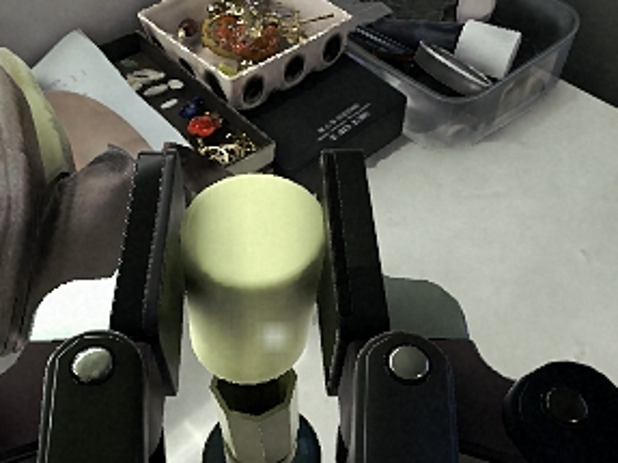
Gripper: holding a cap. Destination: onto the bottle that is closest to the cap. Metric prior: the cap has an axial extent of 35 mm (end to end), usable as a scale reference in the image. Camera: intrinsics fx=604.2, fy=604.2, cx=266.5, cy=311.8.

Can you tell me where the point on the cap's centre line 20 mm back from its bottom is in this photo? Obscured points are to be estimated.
[249, 279]
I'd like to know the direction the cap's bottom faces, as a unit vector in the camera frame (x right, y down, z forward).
[-0.02, 0.52, 0.85]
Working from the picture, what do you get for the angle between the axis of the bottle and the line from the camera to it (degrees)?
27
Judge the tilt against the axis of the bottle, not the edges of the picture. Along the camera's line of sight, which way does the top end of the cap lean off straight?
Toward the camera
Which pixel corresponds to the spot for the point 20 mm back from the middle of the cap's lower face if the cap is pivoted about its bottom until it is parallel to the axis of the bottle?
[241, 276]
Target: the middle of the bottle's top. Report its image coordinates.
[253, 381]
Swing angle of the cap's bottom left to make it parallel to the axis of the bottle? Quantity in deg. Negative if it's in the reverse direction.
-4
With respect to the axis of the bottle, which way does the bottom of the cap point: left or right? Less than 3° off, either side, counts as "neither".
Left
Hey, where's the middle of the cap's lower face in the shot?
[249, 332]
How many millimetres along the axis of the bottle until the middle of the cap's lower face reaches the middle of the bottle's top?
18 mm
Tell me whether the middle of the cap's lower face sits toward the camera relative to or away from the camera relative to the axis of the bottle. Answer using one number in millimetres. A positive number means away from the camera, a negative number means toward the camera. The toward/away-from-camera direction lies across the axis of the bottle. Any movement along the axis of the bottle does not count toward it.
3
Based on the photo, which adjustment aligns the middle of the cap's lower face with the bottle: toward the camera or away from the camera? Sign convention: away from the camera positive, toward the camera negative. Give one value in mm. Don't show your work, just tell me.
-3
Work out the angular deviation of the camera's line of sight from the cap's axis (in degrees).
30
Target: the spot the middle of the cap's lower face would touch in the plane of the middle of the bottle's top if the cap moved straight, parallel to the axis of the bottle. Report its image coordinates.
[255, 371]
